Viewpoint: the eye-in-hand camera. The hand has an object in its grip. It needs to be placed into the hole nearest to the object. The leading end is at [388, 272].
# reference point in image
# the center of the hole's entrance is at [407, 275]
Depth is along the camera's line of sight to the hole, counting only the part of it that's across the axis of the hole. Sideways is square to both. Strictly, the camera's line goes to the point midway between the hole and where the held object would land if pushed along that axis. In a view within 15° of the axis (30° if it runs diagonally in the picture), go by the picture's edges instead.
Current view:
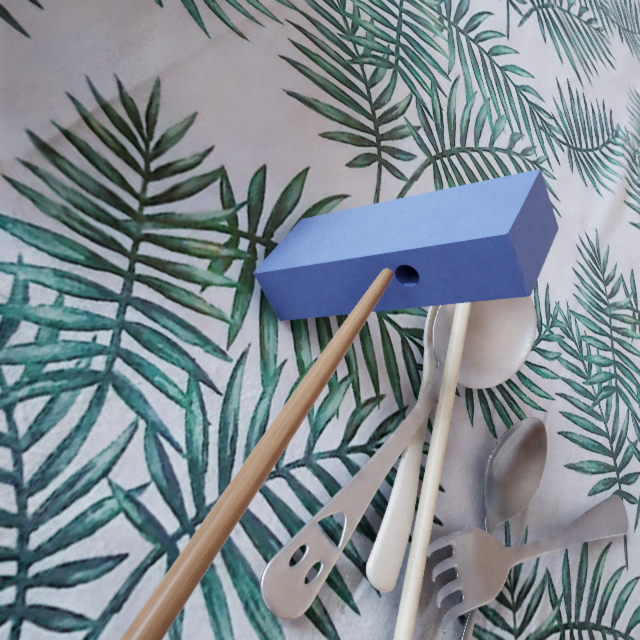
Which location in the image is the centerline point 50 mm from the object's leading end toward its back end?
[313, 383]
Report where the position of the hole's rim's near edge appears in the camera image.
[412, 267]
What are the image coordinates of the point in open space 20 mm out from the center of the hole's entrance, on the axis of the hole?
[379, 318]
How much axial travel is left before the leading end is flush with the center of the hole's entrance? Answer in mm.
3.9 mm
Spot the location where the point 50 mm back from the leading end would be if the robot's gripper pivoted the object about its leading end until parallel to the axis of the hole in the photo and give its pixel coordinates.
[307, 392]
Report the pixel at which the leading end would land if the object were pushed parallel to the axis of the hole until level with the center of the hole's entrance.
[393, 264]
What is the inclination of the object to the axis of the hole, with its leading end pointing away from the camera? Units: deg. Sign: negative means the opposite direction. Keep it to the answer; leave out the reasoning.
4
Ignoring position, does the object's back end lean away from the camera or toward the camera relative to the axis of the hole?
toward
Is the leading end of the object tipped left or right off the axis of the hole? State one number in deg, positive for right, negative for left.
0
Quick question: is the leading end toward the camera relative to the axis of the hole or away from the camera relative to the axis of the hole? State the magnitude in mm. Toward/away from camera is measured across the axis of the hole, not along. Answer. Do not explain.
toward, 0.6 mm
